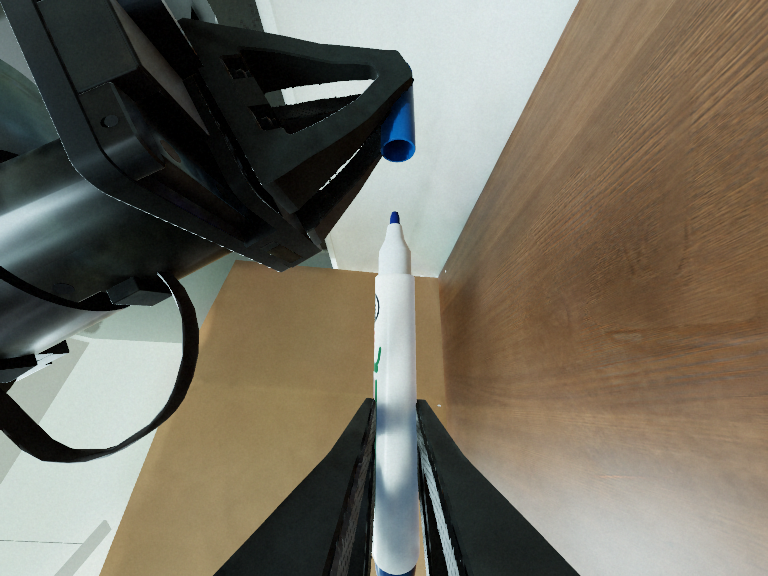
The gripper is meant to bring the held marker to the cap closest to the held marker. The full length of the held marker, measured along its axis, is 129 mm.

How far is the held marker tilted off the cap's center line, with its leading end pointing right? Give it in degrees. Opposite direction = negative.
1
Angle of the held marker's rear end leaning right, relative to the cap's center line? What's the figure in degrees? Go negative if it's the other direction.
-1
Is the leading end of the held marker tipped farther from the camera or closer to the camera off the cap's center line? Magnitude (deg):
0 degrees
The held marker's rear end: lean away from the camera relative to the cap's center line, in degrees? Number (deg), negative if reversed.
0
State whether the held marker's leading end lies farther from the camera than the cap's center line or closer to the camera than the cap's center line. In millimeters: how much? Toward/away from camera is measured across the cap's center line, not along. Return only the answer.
3 mm closer
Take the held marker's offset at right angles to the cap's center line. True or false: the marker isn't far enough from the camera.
True
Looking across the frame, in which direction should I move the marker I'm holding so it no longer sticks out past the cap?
To the right.
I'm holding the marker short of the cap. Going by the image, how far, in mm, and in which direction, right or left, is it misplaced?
2 mm, left
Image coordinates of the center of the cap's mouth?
(398, 151)
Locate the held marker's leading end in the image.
(394, 211)
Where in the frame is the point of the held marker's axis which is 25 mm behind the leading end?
(394, 270)
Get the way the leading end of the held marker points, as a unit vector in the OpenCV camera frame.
[0.01, -0.99, 0.14]
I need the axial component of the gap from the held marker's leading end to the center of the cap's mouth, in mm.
29
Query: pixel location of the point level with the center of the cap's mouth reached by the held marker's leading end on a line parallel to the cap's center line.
(394, 146)
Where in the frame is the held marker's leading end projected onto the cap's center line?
(399, 214)
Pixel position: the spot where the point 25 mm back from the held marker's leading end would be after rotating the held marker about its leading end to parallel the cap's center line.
(395, 270)
